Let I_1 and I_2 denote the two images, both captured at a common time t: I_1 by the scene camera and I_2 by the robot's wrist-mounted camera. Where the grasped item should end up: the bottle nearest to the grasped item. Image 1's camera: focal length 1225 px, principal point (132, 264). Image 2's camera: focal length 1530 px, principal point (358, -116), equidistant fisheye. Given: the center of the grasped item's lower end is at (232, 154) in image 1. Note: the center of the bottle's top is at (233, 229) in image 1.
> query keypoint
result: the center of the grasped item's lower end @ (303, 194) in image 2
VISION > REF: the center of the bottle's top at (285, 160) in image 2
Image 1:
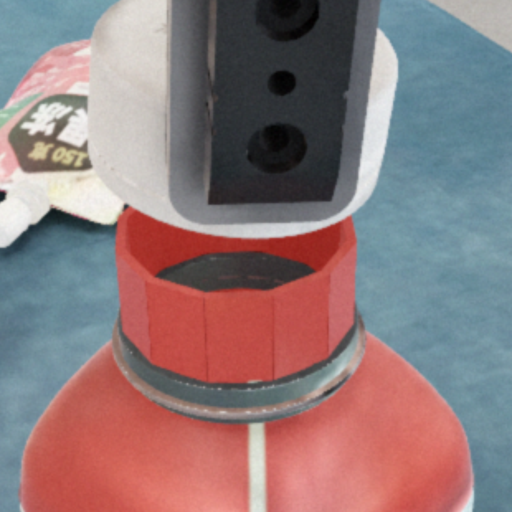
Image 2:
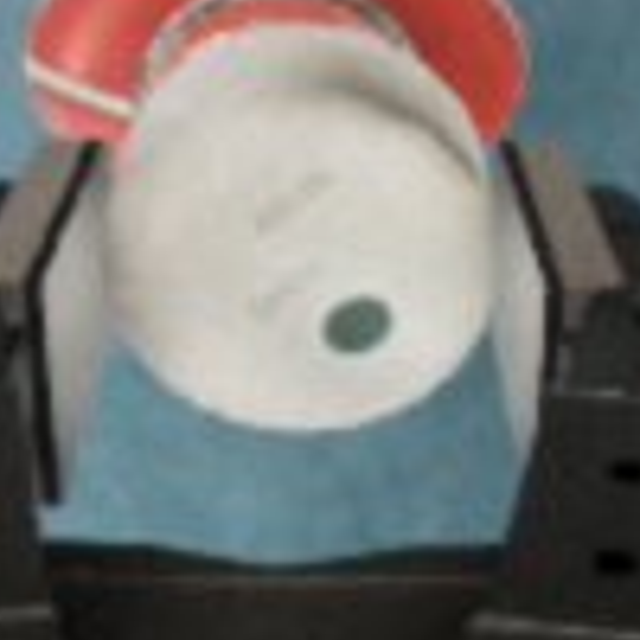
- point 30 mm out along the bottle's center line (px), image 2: (295, 255)
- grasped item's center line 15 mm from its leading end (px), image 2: (300, 261)
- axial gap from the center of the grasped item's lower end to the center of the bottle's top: 0.011 m
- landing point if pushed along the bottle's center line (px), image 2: (299, 162)
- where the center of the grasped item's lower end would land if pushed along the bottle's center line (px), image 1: (234, 222)

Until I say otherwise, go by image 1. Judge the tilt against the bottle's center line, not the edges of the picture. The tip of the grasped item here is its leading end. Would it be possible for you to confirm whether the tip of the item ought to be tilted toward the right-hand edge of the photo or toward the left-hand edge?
It ought to be tilted toward the right-hand edge.

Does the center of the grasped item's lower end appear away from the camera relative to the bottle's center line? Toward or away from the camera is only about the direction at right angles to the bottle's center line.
yes

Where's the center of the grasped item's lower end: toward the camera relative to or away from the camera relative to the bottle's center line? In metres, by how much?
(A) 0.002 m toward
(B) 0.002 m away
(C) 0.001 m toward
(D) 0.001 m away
B

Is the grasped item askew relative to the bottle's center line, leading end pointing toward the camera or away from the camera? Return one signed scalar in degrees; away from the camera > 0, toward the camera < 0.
+3.1

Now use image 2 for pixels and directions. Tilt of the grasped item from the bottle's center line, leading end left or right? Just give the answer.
right

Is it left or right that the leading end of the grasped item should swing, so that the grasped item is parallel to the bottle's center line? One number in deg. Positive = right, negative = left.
-4.5
